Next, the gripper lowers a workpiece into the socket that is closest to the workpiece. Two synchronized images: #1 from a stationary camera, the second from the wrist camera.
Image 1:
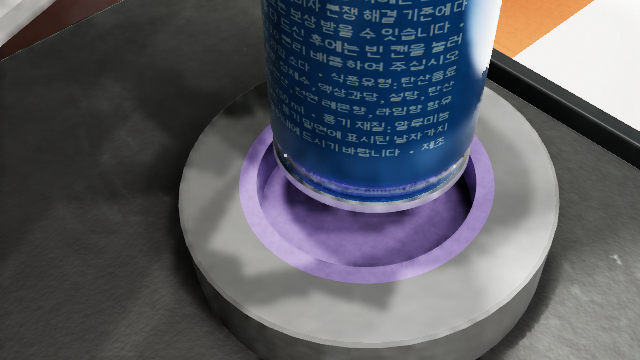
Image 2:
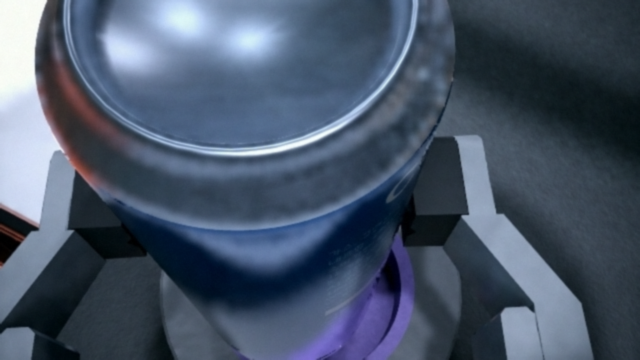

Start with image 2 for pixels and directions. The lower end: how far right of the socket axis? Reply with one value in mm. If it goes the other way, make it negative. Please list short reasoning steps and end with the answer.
Lower end at (288, 283), socket at (314, 281)
Gap along the axis ≈ 3.6 mm
Pushed straight in, it lands at (287, 285)
Its miss has a component of 26.4 px left
Scale that way ≈ 3.09 px/mm
Offset = 26.4 / 3.09 = 8.5 mm
=> -8.5
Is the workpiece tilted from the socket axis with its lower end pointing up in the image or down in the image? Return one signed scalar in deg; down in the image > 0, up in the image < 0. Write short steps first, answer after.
Lower end at (288, 283)
50 mm back along its center line: (279, 231)
If it were straight, that would be at (297, 236)
The difference has a component of 3.9 px up in the image
At about 3.98 px/mm, that's 3.9 / 3.98 = 1.0 mm
Its upper end leans asin(1.0 / 50) = 1° that way, so its lower end points down in the image
=> 1
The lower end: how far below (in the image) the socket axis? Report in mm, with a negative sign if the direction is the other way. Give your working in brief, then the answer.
Lower end at (288, 283), socket at (314, 281)
Gap along the axis ≈ 3.6 mm
Pushed straight in, it lands at (287, 285)
Its miss has a component of 4.8 px down in the image
Scale that way ≈ 3.06 px/mm
Offset = 4.8 / 3.06 = 1.6 mm
=> 1.6
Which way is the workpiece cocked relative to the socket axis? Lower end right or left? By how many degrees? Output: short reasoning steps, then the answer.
Lower end at (288, 283)
50 mm back along its center line: (279, 231)
If it were straight, that would be at (297, 236)
The difference has a component of 18.0 px left
At about 4.15 px/mm, that's 18.0 / 4.15 = 4.3 mm
Its upper end leans asin(4.3 / 50) = 5° that way, so its lower end points right
=> Right, 5°
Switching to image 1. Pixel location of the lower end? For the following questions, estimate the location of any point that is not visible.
(370, 141)
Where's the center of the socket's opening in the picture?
(365, 175)
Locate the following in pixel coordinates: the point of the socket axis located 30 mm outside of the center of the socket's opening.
(364, 89)
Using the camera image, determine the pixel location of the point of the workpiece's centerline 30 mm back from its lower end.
(376, 46)
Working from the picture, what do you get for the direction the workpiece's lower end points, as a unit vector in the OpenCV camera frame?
[0.01, 0.70, 0.71]
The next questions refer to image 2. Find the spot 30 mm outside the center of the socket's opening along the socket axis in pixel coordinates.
(323, 256)
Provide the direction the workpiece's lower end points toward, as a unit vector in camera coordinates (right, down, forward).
[-0.01, 0.40, 0.92]
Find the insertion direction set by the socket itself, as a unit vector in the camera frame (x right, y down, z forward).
[-0.09, 0.38, 0.92]
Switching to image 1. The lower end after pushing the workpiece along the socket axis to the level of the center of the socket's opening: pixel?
(370, 151)
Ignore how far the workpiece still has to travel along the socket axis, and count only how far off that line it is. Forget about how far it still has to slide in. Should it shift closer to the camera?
Yes
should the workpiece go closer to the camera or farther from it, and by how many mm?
closer to the camera, 8.6 mm
